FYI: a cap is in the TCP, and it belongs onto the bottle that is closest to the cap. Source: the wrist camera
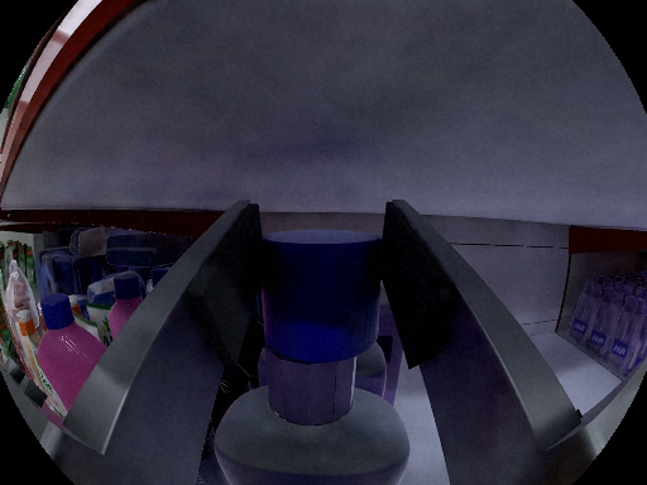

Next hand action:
Tilt the cap's tail end 3.6° away from the camera, pivoting on its lower end. Shift the cap 3.9 mm left. Then guide it straight on.
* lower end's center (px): (321, 329)
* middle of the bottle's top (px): (310, 338)
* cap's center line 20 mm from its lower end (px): (320, 275)
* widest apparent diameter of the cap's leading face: 113 px
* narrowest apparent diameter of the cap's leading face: 56 px
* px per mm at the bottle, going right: 2.9
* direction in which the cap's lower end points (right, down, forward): [0.00, 0.99, 0.15]
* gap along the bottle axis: 3.2 mm
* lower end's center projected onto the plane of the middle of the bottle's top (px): (321, 337)
